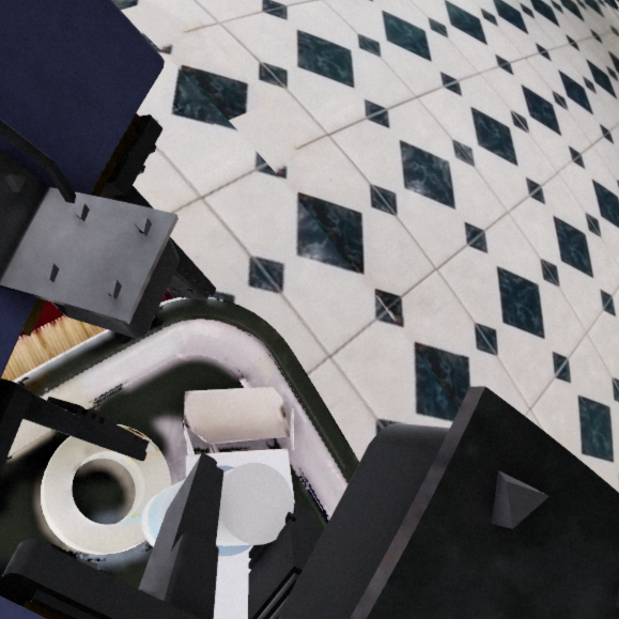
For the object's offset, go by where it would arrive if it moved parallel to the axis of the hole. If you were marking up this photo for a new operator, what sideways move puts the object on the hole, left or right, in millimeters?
Left, 18.4 mm

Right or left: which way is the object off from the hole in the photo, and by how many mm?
Right, 18.4 mm

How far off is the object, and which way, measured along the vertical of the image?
13.6 mm toward the bottom

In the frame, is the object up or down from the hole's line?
It's down from the line in the frame.

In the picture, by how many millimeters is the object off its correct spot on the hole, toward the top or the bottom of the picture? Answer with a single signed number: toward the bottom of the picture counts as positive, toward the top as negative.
+13.6 mm

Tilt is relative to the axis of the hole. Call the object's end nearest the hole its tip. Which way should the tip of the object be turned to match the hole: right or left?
Left

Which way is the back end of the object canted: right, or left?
It's canted left.

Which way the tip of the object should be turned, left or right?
It should be turned to the left.
